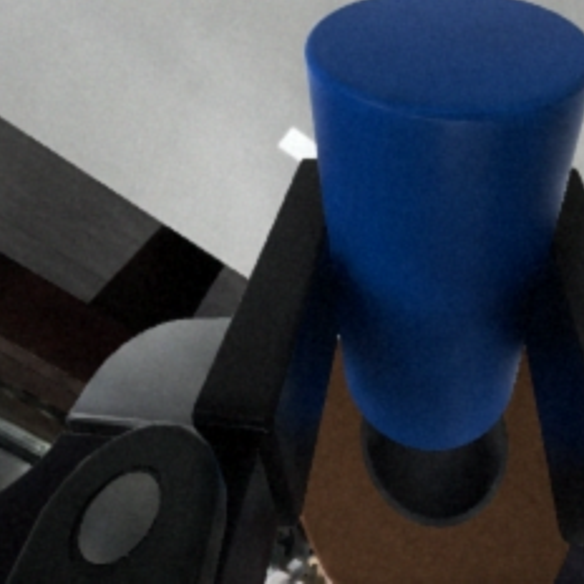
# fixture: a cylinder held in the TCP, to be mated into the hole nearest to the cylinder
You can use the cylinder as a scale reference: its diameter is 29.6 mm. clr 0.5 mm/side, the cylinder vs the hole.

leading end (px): (428, 352)
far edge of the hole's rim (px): (441, 359)
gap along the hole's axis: 3.83 cm
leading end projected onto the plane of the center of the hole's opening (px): (419, 435)

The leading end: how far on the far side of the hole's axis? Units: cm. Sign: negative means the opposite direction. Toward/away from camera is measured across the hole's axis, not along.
-0.18

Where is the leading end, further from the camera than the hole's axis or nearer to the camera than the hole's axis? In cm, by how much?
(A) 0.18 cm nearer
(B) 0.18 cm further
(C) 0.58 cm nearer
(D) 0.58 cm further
A
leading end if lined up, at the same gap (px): (445, 345)

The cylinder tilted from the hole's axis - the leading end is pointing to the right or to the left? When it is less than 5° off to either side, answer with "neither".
neither

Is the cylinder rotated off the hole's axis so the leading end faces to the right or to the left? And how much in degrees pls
1° right
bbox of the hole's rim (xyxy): [366, 358, 502, 518]
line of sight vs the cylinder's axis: 29°
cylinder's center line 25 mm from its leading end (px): (433, 258)

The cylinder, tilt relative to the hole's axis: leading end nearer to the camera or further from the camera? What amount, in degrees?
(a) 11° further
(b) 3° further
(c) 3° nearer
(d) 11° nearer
c

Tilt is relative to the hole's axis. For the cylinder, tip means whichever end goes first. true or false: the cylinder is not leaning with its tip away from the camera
true
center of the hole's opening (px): (433, 429)
